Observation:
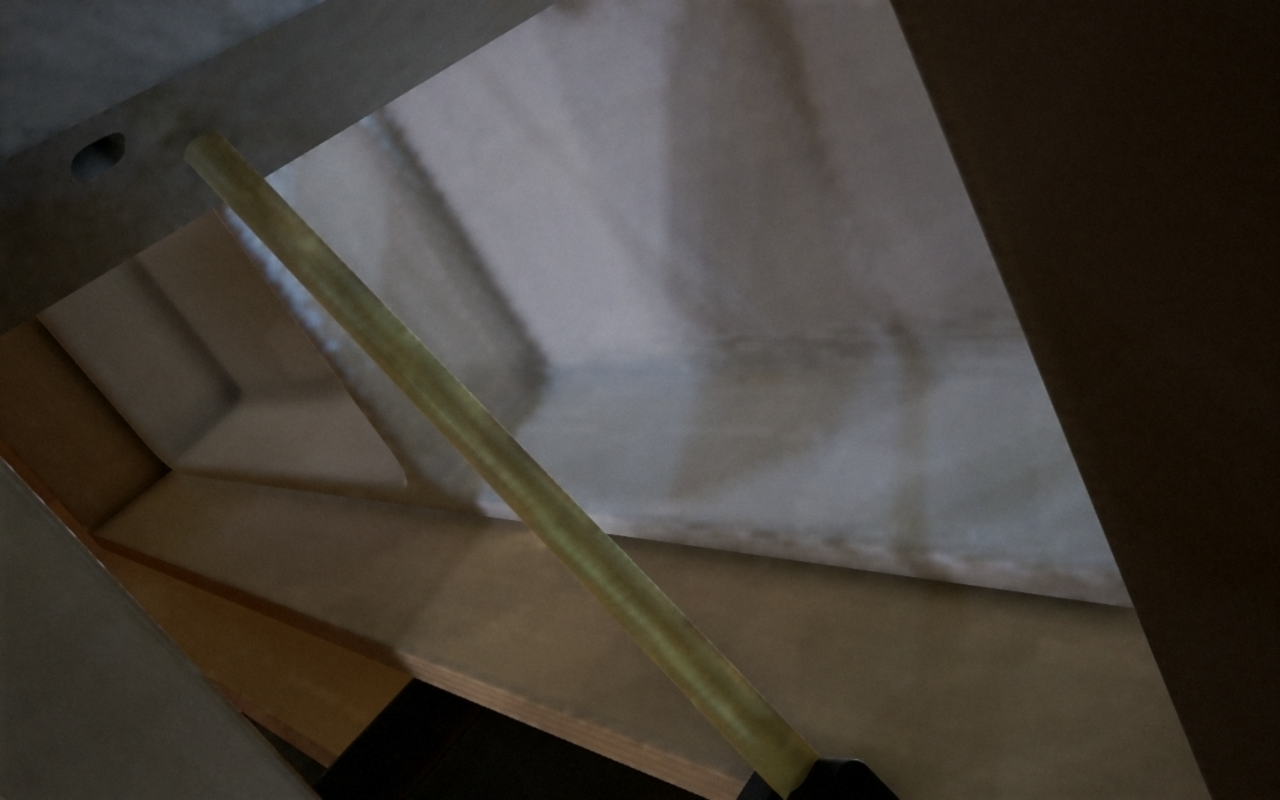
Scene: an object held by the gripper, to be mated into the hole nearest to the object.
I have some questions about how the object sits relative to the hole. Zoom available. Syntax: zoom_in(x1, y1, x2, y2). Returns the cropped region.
zoom_in(0, 0, 430, 430)
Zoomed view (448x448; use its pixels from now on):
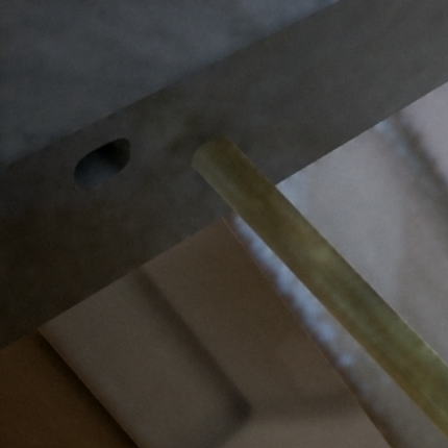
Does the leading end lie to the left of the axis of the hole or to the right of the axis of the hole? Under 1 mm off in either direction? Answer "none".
right
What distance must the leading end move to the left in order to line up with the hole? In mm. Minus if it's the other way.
7.9
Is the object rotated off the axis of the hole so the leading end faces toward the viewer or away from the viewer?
toward
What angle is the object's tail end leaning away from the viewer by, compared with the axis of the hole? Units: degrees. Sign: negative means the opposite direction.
5
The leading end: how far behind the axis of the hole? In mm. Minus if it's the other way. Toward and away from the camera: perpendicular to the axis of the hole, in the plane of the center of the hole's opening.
7.7
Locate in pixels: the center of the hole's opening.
[102, 164]
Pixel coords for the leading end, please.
[208, 150]
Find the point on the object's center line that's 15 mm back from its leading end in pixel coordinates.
[318, 265]
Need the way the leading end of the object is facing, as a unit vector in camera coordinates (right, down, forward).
[-0.67, -0.73, -0.12]
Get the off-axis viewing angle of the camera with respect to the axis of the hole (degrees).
64
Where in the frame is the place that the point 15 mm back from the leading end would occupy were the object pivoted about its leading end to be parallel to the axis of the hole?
[317, 261]
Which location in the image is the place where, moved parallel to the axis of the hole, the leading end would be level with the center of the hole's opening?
[196, 137]
